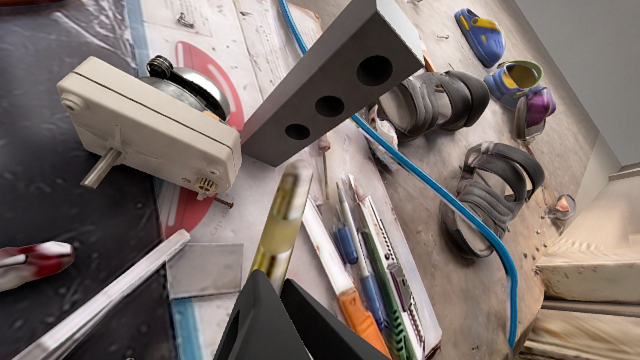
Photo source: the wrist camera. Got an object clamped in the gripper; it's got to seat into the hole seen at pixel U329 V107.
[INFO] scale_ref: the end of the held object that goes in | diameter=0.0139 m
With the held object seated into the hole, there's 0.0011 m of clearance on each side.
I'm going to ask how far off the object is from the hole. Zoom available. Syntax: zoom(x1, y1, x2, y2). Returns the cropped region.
zoom(180, 40, 440, 300)
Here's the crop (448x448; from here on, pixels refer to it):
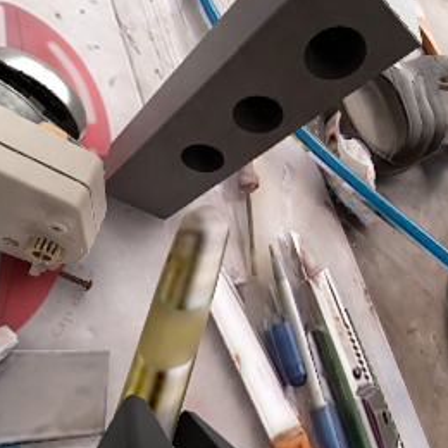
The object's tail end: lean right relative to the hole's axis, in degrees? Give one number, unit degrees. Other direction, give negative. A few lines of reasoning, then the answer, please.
Leading end at (210, 210)
30 mm back along its center line: (179, 311)
If it were straight, that would be at (197, 313)
The difference has a component of 18.7 px left
At about 4.05 px/mm, that's 18.7 / 4.05 = 4.6 mm
Its tail end leans asin(4.6 / 30) = 9° that way, so its leading end points right
Final answer: -9
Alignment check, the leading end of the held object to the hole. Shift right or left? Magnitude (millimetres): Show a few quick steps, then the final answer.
Leading end at (210, 210), hole at (257, 115)
Gap along the axis ≈ 34.8 mm
Pushed straight in, it lands at (221, 118)
Its miss has a component of 36.0 px left
Scale that way ≈ 3.14 px/mm
Offset = 36.0 / 3.14 = 11.5 mm
Final answer: right, 11.5 mm
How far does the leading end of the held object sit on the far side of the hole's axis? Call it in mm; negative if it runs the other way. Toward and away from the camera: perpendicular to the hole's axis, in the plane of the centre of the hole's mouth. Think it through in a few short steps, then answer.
Leading end at (210, 210), hole at (257, 115)
Gap along the axis ≈ 34.8 mm
Pushed straight in, it lands at (221, 118)
Its miss has a component of 6.4 px farther from the camera
Scale that way ≈ 2.3 px/mm
Offset = 6.4 / 2.3 = 2.8 mm
Final answer: 2.8
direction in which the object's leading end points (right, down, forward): [0.22, -0.87, 0.44]
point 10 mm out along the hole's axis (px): (256, 140)
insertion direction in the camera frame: [0.07, -0.89, 0.46]
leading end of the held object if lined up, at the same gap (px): (251, 209)
